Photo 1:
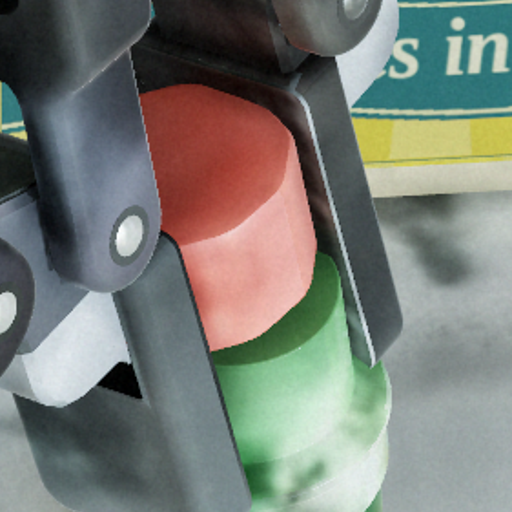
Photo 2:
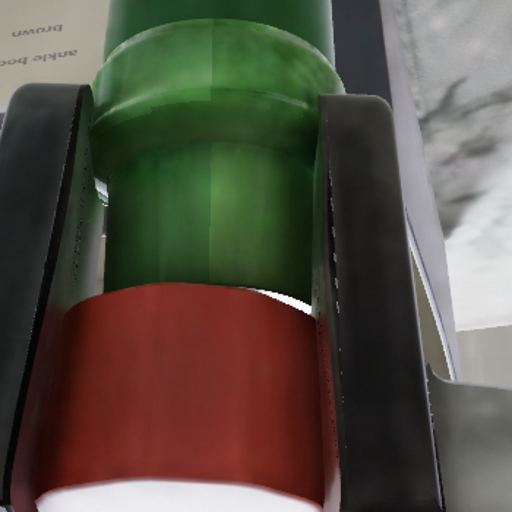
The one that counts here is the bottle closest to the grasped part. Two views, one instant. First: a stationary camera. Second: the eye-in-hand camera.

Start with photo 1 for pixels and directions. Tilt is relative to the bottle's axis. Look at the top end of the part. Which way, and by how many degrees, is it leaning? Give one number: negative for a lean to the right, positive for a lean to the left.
+5°
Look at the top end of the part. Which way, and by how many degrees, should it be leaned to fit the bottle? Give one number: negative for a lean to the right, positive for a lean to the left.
-5°
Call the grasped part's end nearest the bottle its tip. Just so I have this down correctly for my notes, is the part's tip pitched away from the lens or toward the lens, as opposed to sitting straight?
Toward
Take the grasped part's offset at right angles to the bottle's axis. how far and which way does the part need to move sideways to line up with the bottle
3.6 mm right
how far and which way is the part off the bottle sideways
3.6 mm left
